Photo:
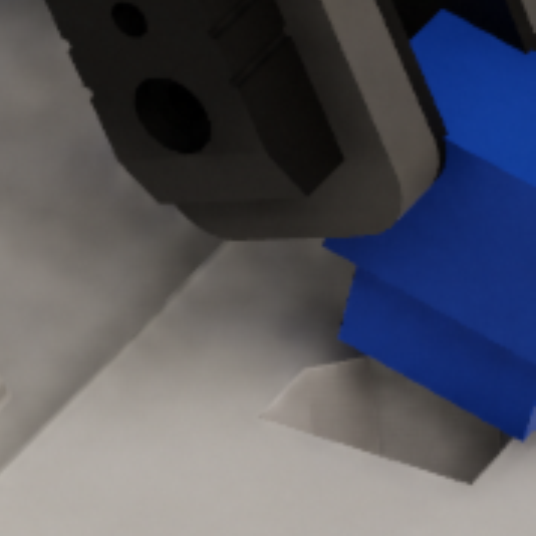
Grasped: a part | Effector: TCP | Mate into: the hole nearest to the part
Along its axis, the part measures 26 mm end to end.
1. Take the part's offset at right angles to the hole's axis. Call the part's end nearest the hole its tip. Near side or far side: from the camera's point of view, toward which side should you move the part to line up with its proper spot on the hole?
Near side
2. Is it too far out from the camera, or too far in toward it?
Too far out from the camera, 2.0 mm.
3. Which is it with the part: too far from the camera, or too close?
Too far from the camera, 2.0 mm.
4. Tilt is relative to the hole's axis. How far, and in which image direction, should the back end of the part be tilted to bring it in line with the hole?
14° to the left
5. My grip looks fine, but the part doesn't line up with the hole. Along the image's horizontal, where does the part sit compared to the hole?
To the right of it.
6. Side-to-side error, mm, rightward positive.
4.7 mm
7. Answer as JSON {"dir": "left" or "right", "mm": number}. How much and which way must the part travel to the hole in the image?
{"dir": "left", "mm": 4.7}
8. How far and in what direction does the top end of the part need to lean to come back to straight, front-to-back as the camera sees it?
10° away from the camera
